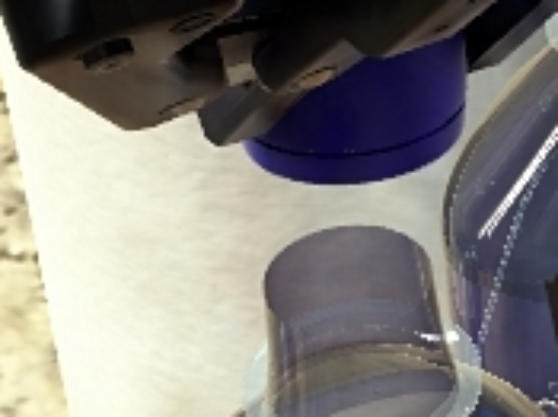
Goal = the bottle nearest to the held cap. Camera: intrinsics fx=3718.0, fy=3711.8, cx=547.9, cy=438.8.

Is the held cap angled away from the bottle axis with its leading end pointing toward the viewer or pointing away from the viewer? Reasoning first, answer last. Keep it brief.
Leading end at (353, 134)
10 mm back along its center line: (346, 65)
If it were straight, that would be at (346, 73)
The difference has a component of 9.0 px away from the viewer
At about 4.73 px/mm, that's 9.0 / 4.73 = 1.9 mm
Its upper end leans asin(1.9 / 10) = 11° that way, so its leading end points toward the viewer
=> toward
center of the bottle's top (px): (348, 278)
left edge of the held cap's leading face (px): (241, 146)
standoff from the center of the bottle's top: 24.7 mm
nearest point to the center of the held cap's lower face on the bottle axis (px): (328, 134)
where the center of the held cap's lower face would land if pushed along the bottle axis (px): (372, 278)
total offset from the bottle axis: 3.3 mm
